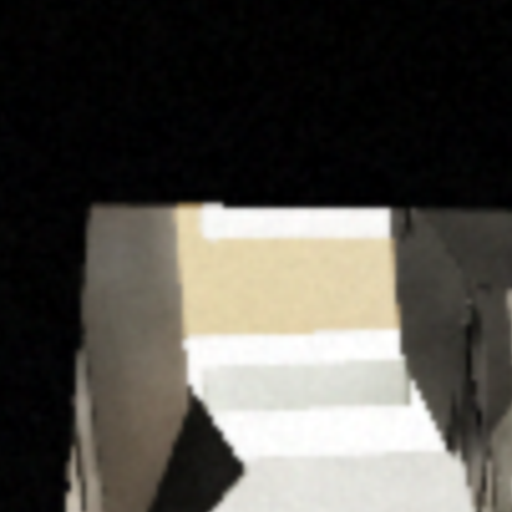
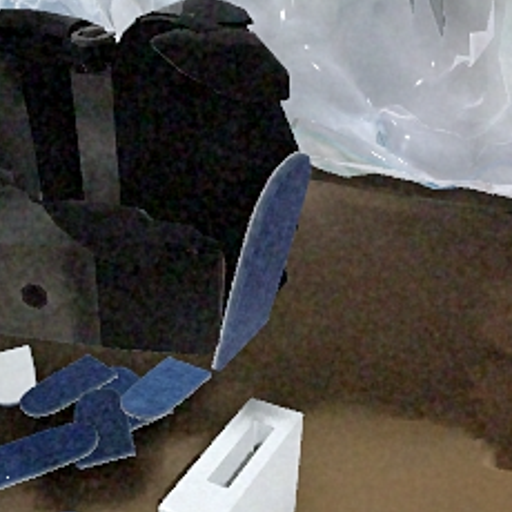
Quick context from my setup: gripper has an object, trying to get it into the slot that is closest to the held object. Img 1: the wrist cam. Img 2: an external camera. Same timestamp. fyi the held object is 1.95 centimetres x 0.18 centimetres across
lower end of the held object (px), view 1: [301, 232]
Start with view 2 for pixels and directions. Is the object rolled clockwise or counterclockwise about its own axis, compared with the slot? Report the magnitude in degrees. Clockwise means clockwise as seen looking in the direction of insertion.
clockwise, 1 degree
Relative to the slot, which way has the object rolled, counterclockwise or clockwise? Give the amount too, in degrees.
clockwise, 1 degree
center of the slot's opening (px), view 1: [304, 385]
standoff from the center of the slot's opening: 30.3 mm
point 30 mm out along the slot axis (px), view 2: [241, 344]
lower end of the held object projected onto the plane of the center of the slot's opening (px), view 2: [241, 453]
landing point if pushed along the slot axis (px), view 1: [307, 386]
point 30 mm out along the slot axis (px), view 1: [298, 233]
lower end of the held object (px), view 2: [240, 344]
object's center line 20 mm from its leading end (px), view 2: [265, 256]
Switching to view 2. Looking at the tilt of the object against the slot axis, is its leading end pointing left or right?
left
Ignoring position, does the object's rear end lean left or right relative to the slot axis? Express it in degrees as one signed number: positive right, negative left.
12
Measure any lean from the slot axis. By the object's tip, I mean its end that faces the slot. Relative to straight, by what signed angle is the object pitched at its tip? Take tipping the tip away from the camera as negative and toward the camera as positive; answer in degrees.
-8°
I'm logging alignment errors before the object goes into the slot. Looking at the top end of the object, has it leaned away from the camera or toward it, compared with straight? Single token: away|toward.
toward
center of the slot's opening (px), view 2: [241, 453]
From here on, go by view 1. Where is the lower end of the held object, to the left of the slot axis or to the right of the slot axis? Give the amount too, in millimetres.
right, 0.3 mm
